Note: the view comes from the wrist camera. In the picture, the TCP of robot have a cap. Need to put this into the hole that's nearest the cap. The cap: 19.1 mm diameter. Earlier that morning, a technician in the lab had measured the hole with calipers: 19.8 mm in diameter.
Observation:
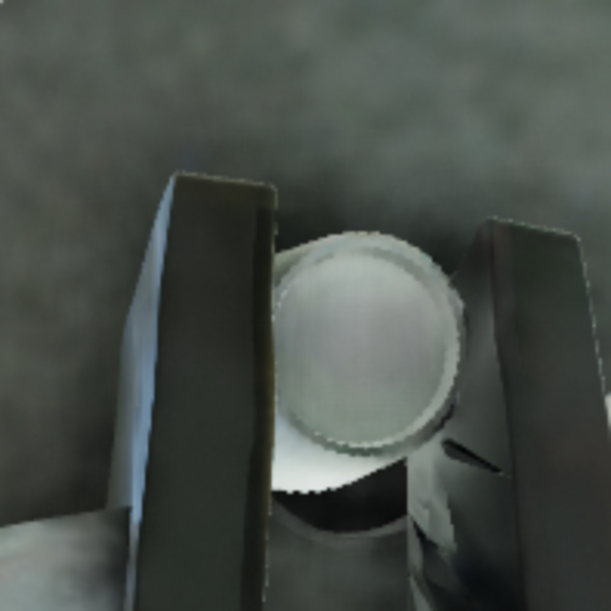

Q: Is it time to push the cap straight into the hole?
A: No. Tilt the cap's rear end 7 degrees left, pivoting on its leading end. Shift the cap 5.0 mm right and 3.0 mm down in the image. Then guide it straight in.
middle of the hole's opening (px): (365, 408)
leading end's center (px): (305, 369)
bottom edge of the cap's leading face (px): (302, 494)
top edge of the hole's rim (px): (366, 284)
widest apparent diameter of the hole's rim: 252 px
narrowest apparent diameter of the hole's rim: 241 px
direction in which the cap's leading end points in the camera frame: [-0.28, 0.27, 0.92]
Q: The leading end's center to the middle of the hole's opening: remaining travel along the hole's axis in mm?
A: Can't tell exactly from nearly end-on: roughly 0 to 7 mm. A look from the side would settle it.
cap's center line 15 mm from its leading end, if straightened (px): (322, 353)
